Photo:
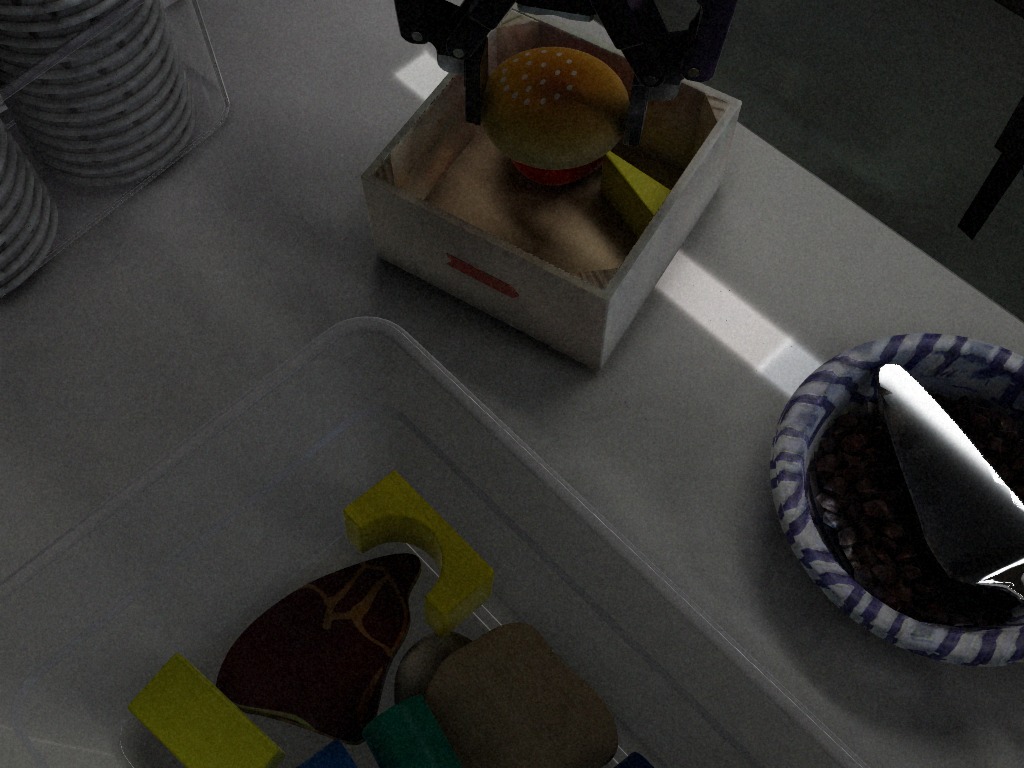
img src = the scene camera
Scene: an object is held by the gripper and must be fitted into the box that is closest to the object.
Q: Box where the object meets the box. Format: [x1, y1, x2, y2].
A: [330, 0, 860, 530]
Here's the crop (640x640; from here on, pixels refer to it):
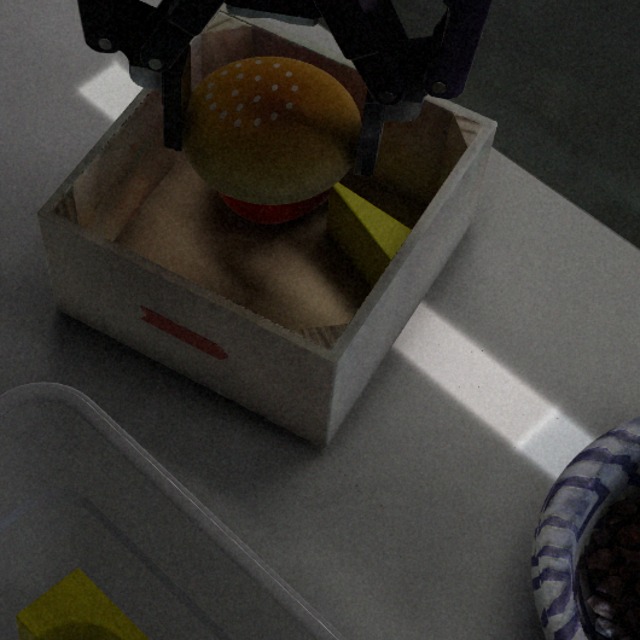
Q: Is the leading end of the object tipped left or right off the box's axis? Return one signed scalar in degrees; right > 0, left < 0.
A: 0
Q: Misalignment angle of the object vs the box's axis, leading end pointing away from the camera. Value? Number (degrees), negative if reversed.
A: -1
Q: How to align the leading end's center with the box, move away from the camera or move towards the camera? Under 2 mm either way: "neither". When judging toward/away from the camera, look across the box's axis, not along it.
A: towards
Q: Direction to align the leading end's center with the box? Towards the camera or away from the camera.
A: towards
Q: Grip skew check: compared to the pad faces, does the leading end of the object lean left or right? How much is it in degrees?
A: right, 1°
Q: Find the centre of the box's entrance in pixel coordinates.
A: (270, 167)
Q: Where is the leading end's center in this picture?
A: (270, 138)
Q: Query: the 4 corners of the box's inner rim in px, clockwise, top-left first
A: (219, 9), (484, 125), (330, 351), (49, 210)
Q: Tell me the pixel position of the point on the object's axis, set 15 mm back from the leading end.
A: (271, 110)
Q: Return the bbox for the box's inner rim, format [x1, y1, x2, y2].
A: [49, 9, 484, 351]
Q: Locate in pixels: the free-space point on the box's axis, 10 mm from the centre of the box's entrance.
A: (271, 149)
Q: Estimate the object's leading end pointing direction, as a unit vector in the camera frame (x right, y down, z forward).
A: [0.00, 0.49, 0.87]
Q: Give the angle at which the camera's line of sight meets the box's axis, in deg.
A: 40°
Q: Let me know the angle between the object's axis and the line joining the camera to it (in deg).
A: 43°
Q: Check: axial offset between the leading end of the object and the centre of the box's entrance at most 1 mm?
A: no
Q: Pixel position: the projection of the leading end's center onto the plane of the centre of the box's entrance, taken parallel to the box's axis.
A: (270, 156)
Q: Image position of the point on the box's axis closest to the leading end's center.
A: (271, 148)
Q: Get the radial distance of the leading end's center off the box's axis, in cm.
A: 0.5 cm
